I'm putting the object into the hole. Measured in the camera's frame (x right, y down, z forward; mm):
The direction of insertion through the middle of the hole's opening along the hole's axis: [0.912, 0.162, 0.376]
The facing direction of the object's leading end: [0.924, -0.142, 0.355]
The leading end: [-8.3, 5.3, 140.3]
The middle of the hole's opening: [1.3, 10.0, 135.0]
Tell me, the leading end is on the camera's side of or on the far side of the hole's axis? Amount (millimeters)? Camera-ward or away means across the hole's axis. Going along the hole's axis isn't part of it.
Far side, 9 mm
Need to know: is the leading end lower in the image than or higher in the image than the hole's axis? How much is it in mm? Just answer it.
Higher, 3 mm
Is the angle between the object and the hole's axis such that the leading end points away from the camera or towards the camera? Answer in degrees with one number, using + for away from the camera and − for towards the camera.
-1
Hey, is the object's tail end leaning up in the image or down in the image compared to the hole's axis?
Down
